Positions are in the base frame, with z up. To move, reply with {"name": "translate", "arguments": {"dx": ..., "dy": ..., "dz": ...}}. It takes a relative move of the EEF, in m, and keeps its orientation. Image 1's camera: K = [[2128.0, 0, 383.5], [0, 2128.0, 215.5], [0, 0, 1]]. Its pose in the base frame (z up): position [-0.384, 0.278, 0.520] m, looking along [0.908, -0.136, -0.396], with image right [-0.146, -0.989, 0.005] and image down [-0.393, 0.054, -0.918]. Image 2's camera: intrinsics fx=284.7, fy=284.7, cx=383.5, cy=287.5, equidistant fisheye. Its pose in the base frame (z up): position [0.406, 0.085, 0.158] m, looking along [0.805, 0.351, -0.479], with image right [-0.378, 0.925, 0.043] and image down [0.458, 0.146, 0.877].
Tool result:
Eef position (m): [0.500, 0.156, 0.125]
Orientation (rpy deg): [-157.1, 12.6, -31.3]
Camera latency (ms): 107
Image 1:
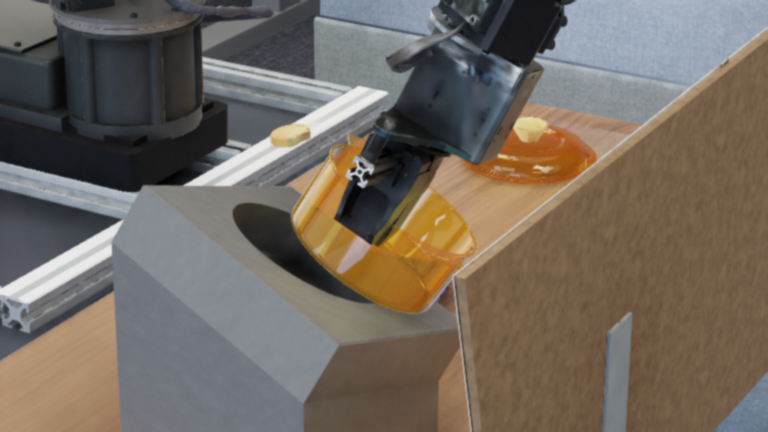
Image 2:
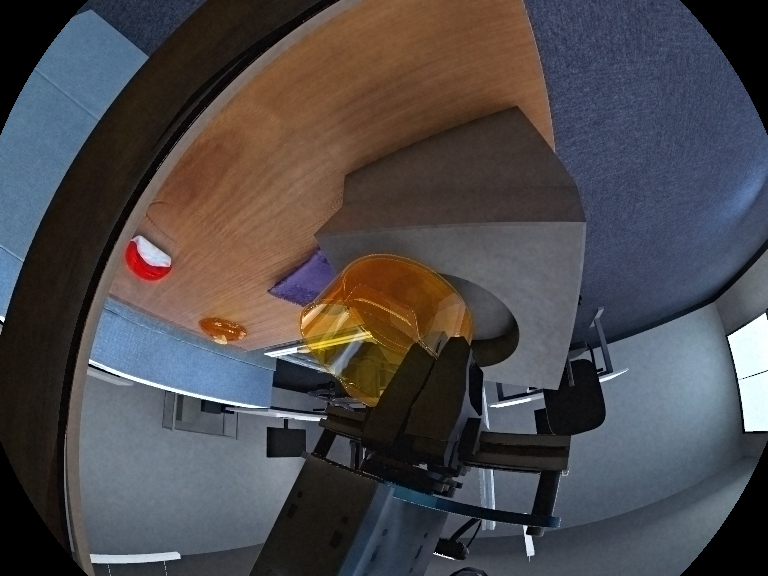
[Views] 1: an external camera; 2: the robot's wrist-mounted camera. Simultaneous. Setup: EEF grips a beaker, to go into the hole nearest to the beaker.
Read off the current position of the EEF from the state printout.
[0.500, 0.156, 0.125]

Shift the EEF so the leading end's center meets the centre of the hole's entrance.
{"name": "translate", "arguments": {"dx": -0.005, "dy": 0.024, "dz": 0.009}}

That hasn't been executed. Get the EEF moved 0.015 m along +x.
{"name": "translate", "arguments": {"dx": 0.015, "dy": 0.000, "dz": 0.000}}
